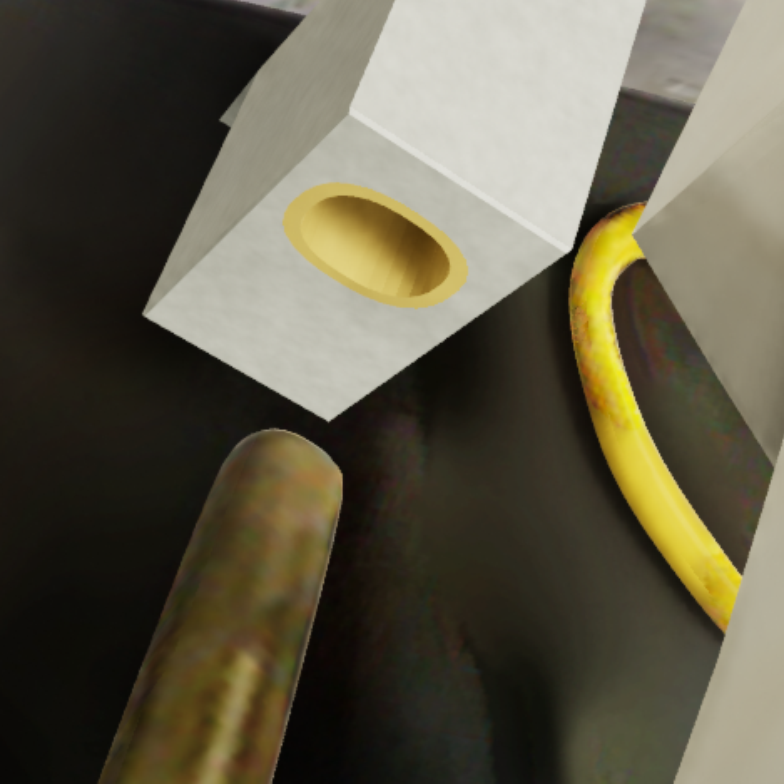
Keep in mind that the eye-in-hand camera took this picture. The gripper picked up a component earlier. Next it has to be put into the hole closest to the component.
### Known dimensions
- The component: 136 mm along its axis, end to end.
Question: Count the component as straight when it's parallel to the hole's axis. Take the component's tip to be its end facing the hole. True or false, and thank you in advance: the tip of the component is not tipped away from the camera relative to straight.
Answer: False
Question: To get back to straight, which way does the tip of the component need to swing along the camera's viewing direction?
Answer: Toward the camera
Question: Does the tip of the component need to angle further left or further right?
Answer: Further right
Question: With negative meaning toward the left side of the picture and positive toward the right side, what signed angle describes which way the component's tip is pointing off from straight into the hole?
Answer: -3°
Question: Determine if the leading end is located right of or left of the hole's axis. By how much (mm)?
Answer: 0.3 mm left
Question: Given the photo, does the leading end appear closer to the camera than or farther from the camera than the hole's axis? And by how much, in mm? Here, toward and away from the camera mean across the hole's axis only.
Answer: 1.9 mm farther
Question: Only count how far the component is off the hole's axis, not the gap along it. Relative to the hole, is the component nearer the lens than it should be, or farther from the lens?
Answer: Farther
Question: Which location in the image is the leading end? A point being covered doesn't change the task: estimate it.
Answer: [289, 460]
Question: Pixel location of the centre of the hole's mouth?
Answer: [374, 248]
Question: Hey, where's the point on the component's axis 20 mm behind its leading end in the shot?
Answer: [238, 617]
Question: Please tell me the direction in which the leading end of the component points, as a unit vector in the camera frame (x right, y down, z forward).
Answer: [0.15, -0.64, 0.75]
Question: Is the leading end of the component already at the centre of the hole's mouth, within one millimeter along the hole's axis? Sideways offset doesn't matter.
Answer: No
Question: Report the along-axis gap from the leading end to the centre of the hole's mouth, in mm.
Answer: 26.7
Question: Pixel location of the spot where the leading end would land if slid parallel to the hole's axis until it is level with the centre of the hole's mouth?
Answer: [368, 256]
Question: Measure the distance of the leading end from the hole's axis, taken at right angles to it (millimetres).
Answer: 1.9
